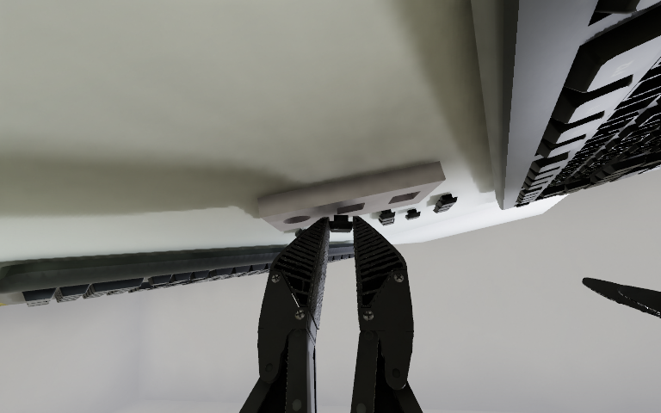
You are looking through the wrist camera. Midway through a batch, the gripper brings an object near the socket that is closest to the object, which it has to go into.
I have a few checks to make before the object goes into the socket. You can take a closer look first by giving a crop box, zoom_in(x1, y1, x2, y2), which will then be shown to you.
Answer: zoom_in(290, 160, 390, 260)
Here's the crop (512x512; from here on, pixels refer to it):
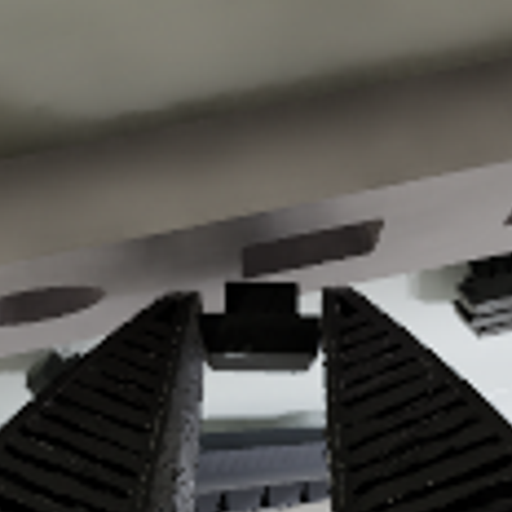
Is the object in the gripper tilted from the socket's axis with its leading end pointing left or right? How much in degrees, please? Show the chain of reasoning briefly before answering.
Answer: Leading end at (261, 291)
10 mm back along its center line: (260, 362)
If it were straight, that would be at (276, 361)
The difference has a component of 15.9 px left
At about 7.31 px/mm, that's 15.9 / 7.31 = 2.2 mm
Its rear end leans asin(2.2 / 10) = 13° that way, so its leading end points right
Answer: right, 13°
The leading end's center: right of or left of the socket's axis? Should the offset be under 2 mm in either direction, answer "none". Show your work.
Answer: Leading end at (261, 291), socket at (310, 250)
Gap along the axis ≈ 4.3 mm
Pushed straight in, it lands at (255, 261)
Its miss has a component of 56.4 px left
Scale that way ≈ 7.16 px/mm
Offset = 56.4 / 7.16 = 7.9 mm
Answer: left
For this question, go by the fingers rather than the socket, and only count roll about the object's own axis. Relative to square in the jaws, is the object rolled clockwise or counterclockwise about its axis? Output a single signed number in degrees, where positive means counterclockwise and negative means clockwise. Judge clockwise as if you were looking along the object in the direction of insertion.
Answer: -6
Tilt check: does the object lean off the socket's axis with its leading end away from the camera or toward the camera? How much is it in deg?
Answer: away, 4°
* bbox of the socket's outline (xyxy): [240, 217, 386, 280]
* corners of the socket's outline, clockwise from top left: (240, 246), (386, 217), (372, 253), (241, 280)
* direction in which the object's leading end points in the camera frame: [0.02, -0.95, 0.30]
